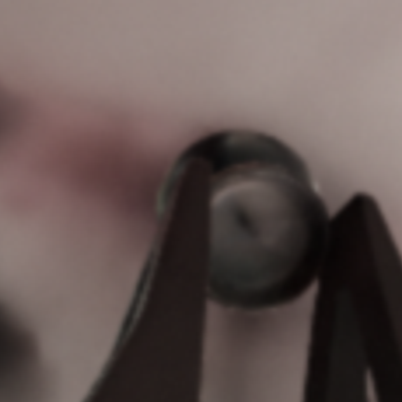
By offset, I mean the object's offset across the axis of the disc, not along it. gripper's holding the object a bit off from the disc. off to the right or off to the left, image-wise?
to the right

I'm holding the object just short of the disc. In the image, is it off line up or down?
down

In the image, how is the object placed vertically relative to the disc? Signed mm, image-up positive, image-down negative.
-3.9 mm

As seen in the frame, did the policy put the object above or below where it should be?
Below
